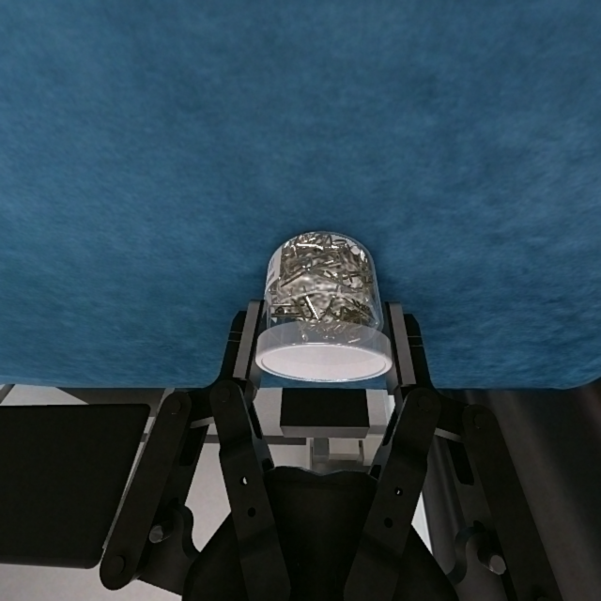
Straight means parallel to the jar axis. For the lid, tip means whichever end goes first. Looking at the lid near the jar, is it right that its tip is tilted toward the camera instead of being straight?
Yes

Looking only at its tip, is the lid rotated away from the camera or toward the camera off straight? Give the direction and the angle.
Toward the camera, 10.0°

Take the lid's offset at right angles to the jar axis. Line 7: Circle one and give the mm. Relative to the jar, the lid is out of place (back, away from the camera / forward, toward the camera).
Back, away from the camera, 2.7 mm

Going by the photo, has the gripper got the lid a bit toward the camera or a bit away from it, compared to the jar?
A bit away from the camera, 2.7 mm.

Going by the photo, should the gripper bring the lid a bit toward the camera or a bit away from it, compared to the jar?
A bit toward the camera, 2.7 mm.

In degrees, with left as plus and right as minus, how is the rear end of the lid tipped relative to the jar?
+1.6°
